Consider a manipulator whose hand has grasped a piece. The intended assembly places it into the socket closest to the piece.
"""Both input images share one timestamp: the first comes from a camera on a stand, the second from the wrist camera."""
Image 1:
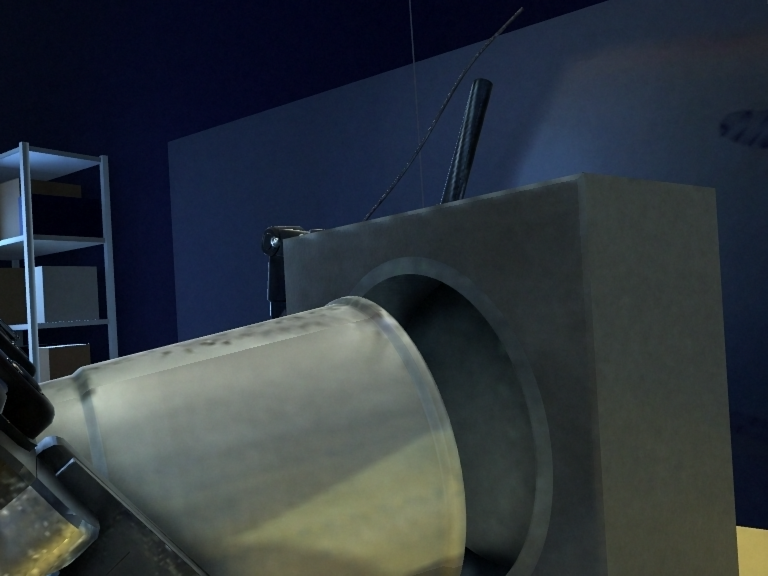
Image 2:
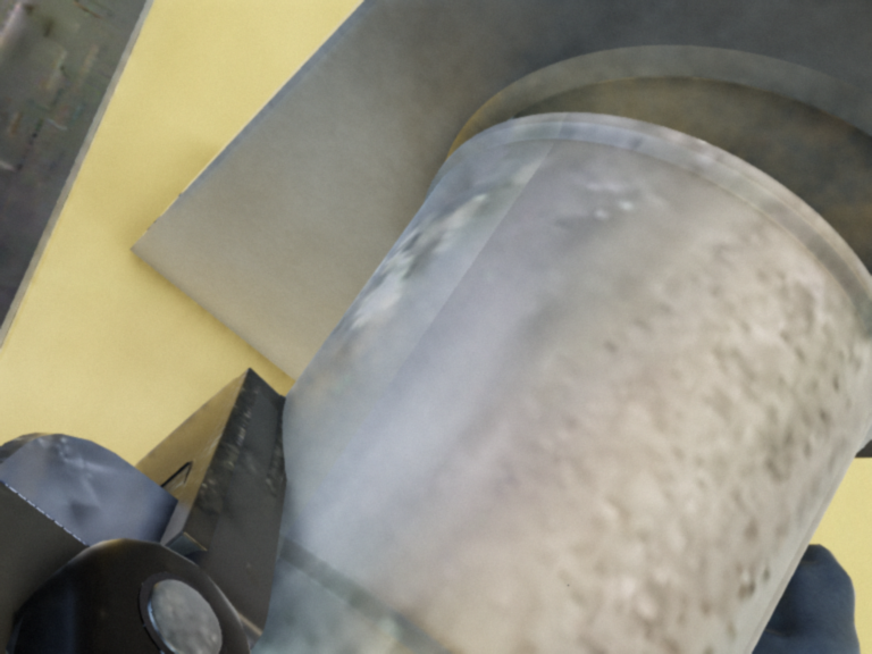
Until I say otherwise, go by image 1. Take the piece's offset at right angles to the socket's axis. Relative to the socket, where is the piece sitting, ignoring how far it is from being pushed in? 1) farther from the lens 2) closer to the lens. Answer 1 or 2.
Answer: 1
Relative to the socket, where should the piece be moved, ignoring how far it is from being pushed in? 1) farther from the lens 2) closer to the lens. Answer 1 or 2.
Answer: 2
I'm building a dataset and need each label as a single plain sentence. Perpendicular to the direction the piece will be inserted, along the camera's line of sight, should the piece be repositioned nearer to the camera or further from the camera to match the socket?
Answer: It should be repositioned nearer to the camera.
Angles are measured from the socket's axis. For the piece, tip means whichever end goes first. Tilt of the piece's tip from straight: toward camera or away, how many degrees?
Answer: Toward, 8°
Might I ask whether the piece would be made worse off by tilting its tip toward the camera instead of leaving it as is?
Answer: Yes
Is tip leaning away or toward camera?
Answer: toward
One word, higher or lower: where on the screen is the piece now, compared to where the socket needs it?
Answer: lower
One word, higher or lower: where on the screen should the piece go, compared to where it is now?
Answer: higher
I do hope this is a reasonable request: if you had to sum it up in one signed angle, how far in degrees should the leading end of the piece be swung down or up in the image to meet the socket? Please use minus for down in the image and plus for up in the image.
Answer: -2°
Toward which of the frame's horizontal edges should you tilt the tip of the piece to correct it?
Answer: Toward the bottom edge
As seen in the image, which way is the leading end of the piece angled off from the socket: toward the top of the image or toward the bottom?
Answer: top
